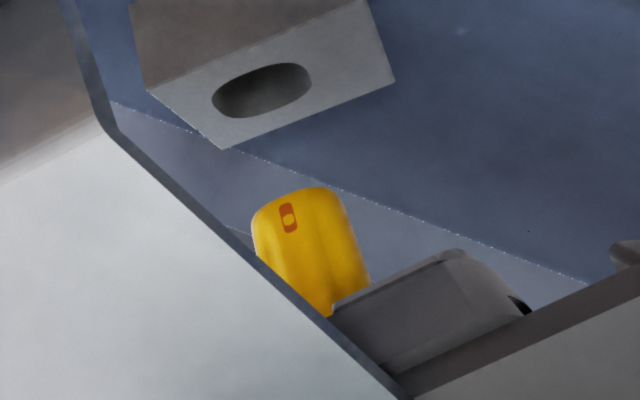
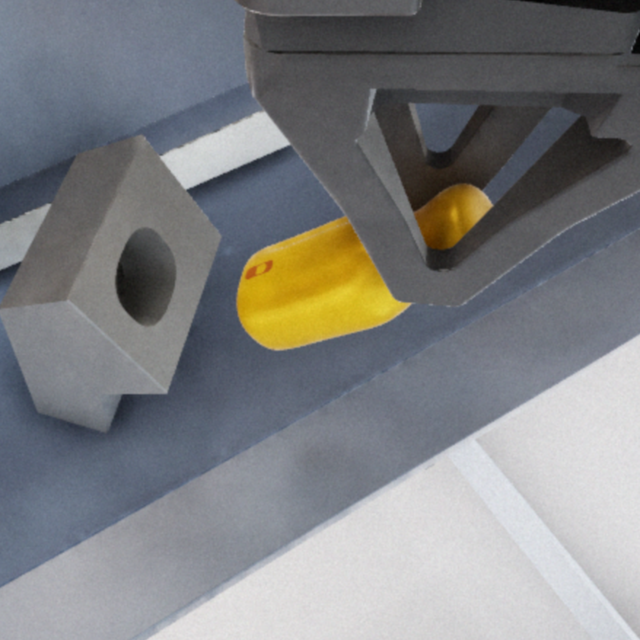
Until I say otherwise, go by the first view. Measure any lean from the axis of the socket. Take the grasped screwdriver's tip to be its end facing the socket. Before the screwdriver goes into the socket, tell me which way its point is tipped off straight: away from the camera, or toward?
Away
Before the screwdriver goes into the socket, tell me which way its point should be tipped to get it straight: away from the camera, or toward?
Toward
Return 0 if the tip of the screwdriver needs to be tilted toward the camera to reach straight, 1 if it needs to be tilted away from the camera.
0
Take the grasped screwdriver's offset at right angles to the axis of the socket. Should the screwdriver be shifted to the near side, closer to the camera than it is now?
Yes
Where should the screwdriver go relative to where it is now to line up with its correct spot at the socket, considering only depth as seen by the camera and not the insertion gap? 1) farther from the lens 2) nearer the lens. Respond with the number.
2
